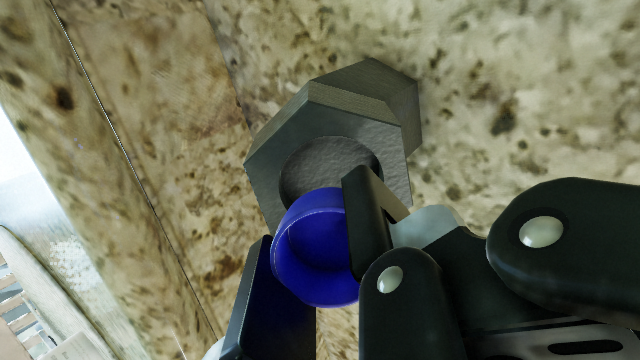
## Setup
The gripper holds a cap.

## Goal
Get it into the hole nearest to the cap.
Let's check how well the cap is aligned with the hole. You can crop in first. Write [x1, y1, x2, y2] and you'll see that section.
[210, 90, 450, 330]
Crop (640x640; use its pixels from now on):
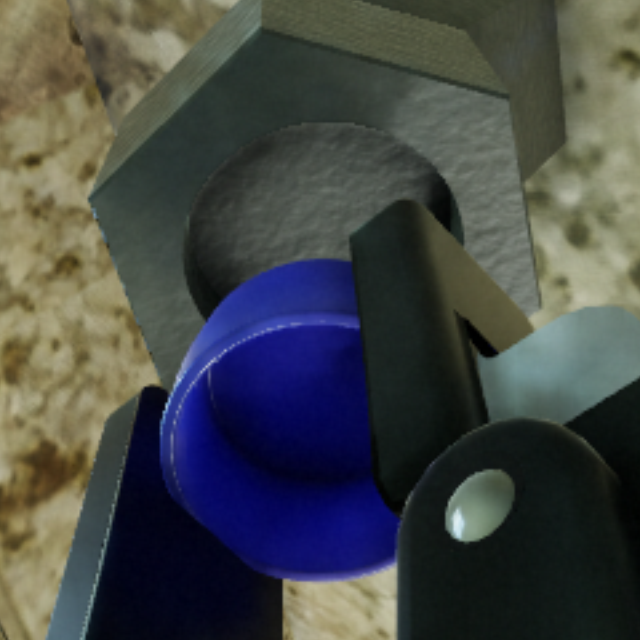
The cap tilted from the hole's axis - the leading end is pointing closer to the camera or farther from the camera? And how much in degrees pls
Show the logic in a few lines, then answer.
If it were straight, the cap would be seen about 36° from end-on
It's seen about 32° from end-on
Its tail end leans 36 - 32 = 4° closer to the camera, so its leading end points farther from the camera
So: farther, 4°
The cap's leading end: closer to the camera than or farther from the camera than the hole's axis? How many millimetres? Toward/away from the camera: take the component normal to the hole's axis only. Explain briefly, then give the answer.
Leading end at [323, 372], hole at [323, 257]
Gap along the axis ≈ 19.1 mm
Pushed straight in, it lands at [317, 283]
Its miss has a component of 24.7 px farther from the camera
Scale that way ≈ 6.95 px/mm
Offset = 24.7 / 6.95 = 3.6 mm
So: farther, 3.6 mm
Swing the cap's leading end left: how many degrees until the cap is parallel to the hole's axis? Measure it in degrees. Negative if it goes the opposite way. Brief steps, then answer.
Leading end at [323, 372]
10 mm back along its center line: [321, 427]
If it were straight, that would be at [327, 433]
The difference has a component of 5.4 px left
At about 10.25 px/mm, that's 5.4 / 10.25 = 0.5 mm
Its tail end leans asin(0.5 / 10) = 3° that way, so its leading end points right
So: 3
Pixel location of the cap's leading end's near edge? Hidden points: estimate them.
[314, 253]
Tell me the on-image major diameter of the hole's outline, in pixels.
282 px
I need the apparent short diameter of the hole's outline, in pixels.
251 px
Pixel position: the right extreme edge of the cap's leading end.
[456, 366]
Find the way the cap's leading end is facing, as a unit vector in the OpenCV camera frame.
[0.05, -0.40, 0.92]
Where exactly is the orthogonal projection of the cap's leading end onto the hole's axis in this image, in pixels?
[331, 344]
